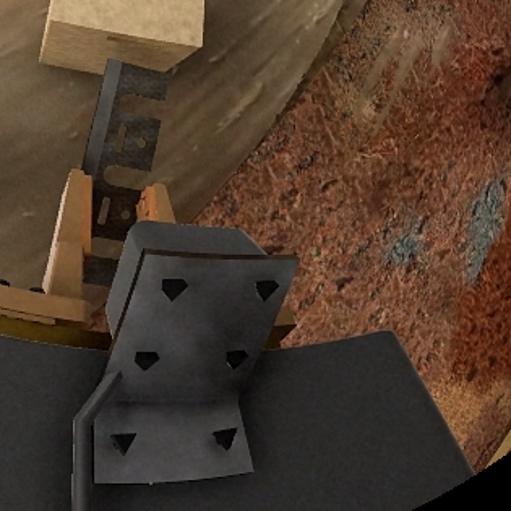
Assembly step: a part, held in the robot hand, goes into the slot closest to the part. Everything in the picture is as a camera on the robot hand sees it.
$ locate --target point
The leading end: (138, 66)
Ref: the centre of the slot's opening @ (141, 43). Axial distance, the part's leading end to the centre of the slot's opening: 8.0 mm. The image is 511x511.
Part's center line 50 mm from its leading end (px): (110, 195)
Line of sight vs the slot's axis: 73 degrees
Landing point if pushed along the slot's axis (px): (141, 46)
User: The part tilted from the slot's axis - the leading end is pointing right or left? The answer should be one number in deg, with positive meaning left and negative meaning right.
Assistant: -5
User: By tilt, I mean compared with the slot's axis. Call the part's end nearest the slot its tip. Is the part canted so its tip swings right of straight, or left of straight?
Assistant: Right
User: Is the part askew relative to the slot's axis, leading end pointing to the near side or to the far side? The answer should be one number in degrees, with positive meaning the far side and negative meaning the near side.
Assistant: -1
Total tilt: 5 degrees
